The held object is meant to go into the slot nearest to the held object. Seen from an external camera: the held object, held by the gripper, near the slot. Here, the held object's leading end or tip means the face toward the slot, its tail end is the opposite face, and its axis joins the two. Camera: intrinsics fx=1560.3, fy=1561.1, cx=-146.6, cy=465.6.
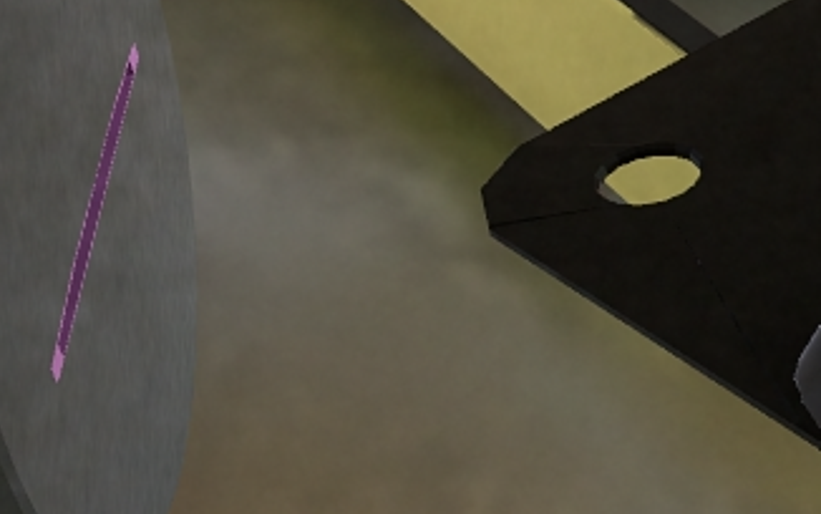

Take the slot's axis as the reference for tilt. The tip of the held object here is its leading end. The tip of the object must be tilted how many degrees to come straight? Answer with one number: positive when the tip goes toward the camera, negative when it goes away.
+11°
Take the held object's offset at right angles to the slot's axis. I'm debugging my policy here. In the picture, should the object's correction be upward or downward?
Upward
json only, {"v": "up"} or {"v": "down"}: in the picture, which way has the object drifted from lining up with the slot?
{"v": "down"}
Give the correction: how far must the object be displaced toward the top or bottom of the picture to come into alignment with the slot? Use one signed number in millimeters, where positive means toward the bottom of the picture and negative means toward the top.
-3.5 mm
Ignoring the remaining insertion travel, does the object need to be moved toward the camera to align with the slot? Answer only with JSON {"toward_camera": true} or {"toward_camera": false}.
{"toward_camera": false}
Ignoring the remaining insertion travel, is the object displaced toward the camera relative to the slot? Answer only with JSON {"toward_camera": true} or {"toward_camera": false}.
{"toward_camera": true}
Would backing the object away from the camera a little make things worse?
No
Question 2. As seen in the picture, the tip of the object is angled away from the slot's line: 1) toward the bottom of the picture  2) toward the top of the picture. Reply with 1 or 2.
2
